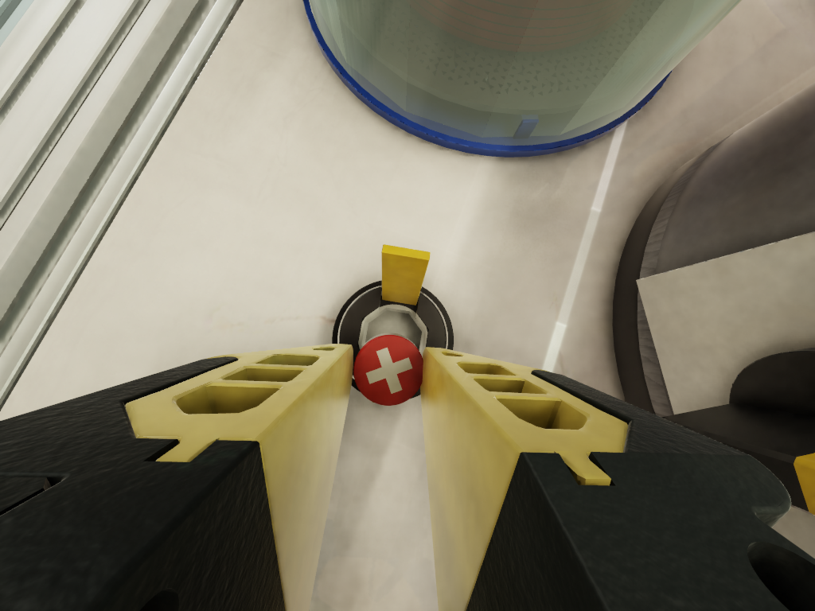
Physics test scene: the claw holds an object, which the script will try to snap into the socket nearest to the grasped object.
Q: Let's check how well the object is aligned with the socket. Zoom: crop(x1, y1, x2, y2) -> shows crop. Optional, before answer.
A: crop(310, 260, 530, 480)
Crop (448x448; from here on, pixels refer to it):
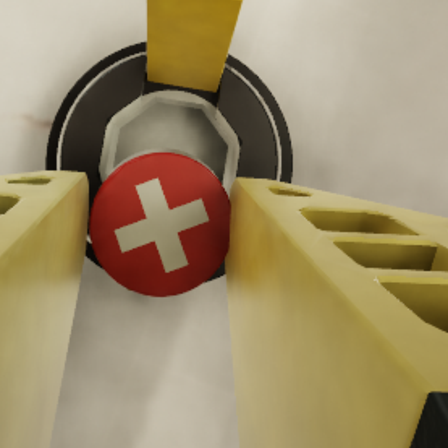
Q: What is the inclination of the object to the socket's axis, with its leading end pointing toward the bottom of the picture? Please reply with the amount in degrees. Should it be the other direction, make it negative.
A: -8
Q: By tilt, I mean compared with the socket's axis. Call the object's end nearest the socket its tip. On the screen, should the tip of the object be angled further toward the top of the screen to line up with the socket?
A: No
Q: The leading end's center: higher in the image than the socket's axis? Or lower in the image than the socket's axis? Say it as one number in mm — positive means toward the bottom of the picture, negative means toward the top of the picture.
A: 7.7
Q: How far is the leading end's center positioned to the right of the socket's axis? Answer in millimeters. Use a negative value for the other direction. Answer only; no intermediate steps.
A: -1.0
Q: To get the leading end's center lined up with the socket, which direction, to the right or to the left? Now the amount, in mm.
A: Right, 1.0 mm
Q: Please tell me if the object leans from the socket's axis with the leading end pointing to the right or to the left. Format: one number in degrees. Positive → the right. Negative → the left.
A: -2
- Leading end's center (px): [161, 214]
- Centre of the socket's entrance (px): [168, 168]
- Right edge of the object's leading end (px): [227, 213]
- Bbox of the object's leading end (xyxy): [94, 147, 227, 280]
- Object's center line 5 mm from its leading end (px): [161, 221]
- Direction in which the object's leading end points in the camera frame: [-0.07, 0.00, 1.00]
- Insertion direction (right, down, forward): [-0.04, 0.14, 0.99]
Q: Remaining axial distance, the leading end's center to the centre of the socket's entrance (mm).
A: Can't tell exactly from nearly end-on: roughly 3 to 15 mm. A side view would help.
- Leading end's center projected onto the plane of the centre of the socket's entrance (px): [163, 209]
